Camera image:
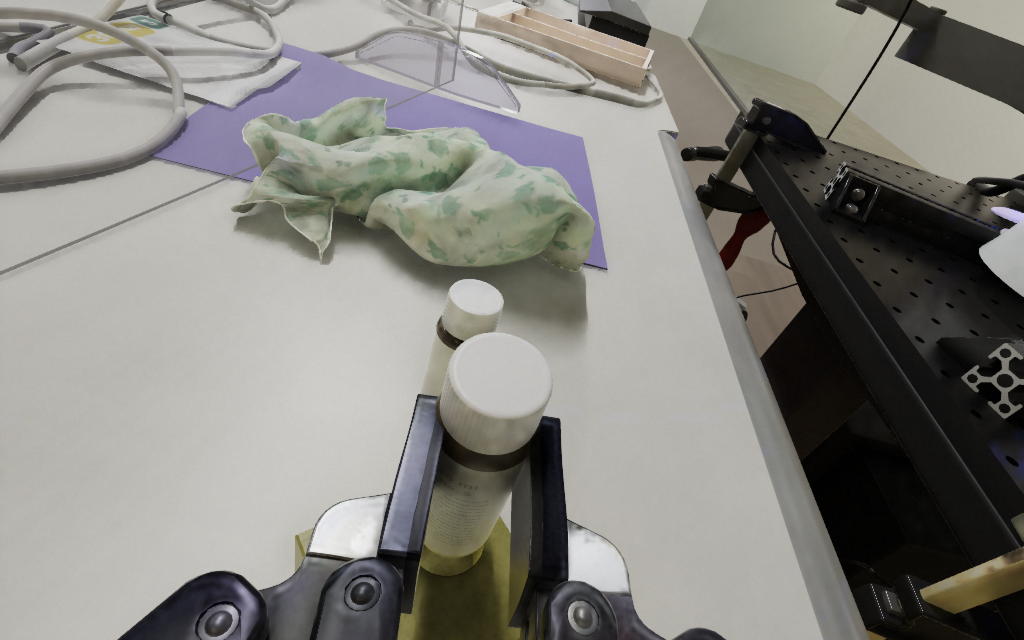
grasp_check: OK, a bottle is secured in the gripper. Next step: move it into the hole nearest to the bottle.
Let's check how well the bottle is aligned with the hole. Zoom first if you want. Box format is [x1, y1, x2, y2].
[320, 230, 730, 640]
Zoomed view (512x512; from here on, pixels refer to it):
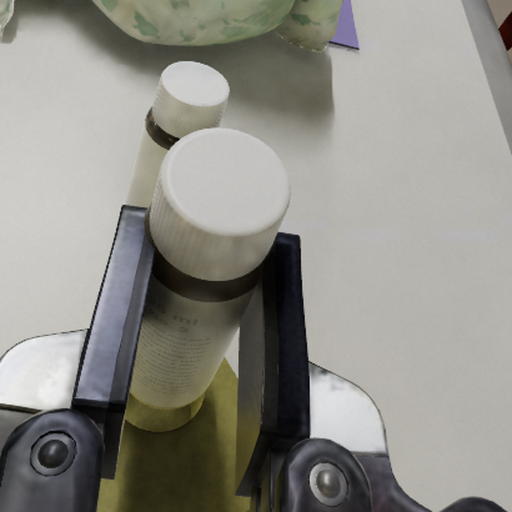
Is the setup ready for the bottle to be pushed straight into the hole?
No. Swing the bottle's rear end 8 degrees further from the camera, pivoting on its bottom. Move the bottle 0.5 mm nearer to the camera. Then slide it straight in.
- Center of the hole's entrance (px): (157, 380)
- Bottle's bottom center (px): (166, 361)
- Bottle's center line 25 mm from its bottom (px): (180, 318)
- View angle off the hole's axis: 27 degrees
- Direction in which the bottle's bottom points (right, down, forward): [-0.21, 0.65, 0.73]
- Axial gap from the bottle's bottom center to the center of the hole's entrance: 9.6 mm
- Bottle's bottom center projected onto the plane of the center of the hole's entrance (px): (159, 379)
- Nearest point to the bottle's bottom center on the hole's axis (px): (165, 362)
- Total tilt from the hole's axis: 8 degrees
